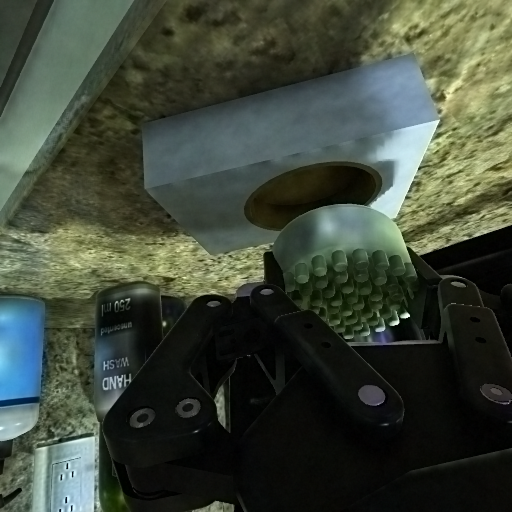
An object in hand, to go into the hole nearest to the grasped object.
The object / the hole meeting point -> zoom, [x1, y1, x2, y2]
[210, 110, 490, 390]
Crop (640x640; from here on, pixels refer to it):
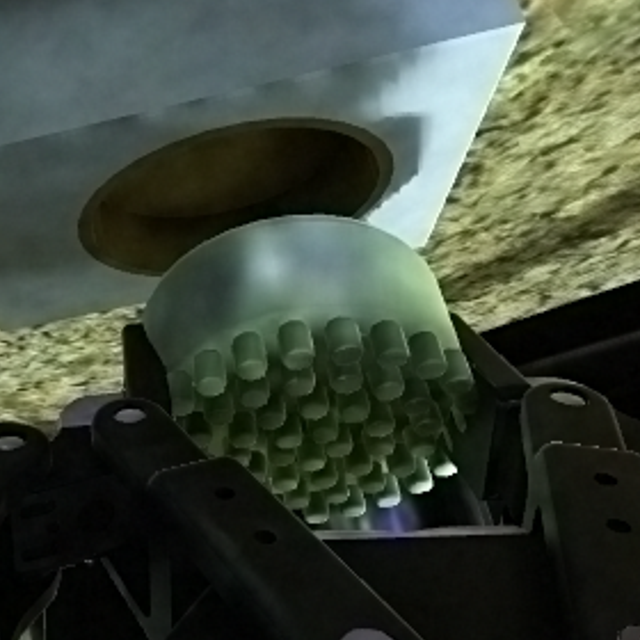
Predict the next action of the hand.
Tilt the object's tail end 20 deg further from the camera, pivoting on its leading end. Move the object 5.4 mm to the left and 5.8 mm nearer to the camera. Then push it straight in.
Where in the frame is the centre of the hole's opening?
(232, 211)
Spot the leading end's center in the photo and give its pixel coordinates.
(282, 311)
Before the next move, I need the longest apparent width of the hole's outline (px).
295 px
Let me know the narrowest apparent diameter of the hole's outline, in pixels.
130 px
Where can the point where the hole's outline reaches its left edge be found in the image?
(95, 245)
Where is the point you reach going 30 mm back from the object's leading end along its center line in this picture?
(305, 431)
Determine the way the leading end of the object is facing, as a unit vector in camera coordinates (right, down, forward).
[-0.01, -0.78, 0.63]
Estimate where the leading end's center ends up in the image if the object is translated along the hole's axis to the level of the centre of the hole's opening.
(260, 216)
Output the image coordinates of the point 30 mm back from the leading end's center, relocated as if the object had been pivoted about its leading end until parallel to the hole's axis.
(314, 449)
